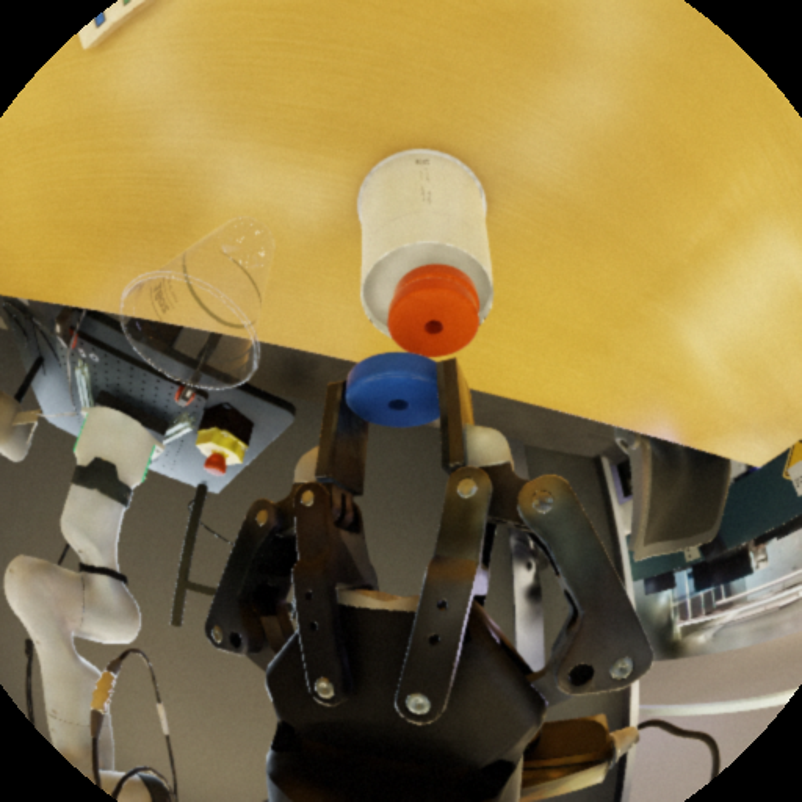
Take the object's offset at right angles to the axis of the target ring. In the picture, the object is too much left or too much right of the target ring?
Too much left

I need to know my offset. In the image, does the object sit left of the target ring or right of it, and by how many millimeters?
Left of it, 13.4 mm

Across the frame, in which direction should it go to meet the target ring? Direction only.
right

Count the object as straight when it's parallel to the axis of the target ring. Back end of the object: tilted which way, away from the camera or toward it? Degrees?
Away from the camera, 5°

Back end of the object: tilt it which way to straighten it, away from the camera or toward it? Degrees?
Toward the camera, 5°

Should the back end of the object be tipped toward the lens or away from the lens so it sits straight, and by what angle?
Toward the lens, 5°

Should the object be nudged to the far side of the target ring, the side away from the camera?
No

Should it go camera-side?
Yes.

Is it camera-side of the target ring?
No.
